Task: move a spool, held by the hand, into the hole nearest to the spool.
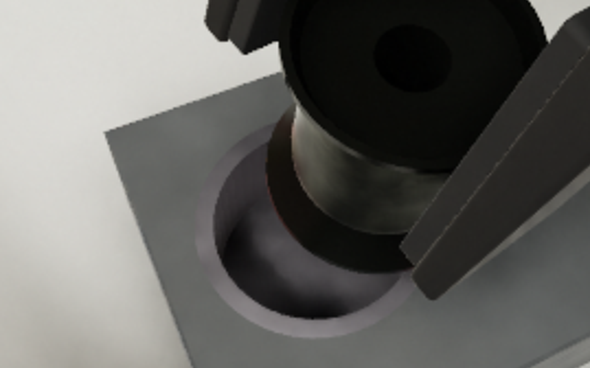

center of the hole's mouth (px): (317, 219)
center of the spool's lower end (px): (374, 170)
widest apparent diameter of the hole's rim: 205 px
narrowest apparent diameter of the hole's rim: 188 px
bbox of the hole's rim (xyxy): [213, 130, 418, 319]
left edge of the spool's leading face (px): (266, 154)
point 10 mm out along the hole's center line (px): (318, 192)
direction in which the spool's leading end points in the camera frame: [-0.18, 0.49, 0.85]
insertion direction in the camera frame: [-0.11, 0.52, 0.85]
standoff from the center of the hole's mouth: 14.1 mm
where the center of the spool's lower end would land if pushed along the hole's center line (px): (367, 210)
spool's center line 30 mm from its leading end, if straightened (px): (395, 55)

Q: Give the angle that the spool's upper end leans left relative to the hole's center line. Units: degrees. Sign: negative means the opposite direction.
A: -4

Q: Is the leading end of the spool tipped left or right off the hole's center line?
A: left

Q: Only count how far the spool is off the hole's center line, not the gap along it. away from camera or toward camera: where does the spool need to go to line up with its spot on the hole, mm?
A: toward camera, 2.5 mm

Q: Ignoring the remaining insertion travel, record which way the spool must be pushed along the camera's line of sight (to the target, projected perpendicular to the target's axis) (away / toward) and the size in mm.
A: Toward, 2.5 mm

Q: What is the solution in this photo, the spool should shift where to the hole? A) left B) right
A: A

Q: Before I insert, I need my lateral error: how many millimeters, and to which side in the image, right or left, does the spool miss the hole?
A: 7.6 mm, right

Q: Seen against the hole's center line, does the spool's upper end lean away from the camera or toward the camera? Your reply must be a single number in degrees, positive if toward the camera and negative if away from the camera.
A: 1
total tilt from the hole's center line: 4 degrees
